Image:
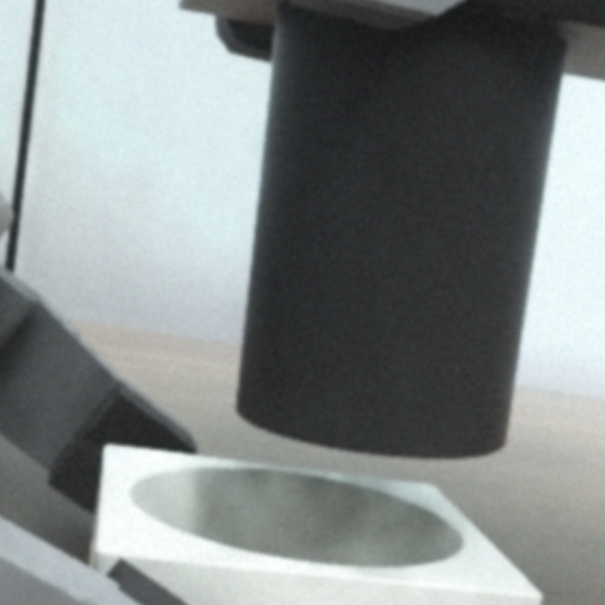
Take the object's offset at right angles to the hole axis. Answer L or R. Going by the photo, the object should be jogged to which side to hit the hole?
L
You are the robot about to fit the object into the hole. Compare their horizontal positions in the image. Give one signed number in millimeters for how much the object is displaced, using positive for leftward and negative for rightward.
-7.2 mm
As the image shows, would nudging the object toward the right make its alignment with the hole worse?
Yes
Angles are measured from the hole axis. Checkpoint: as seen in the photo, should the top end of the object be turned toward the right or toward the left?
right
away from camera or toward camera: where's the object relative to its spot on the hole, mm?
away from camera, 13.4 mm
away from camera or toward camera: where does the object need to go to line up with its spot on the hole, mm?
toward camera, 13.4 mm
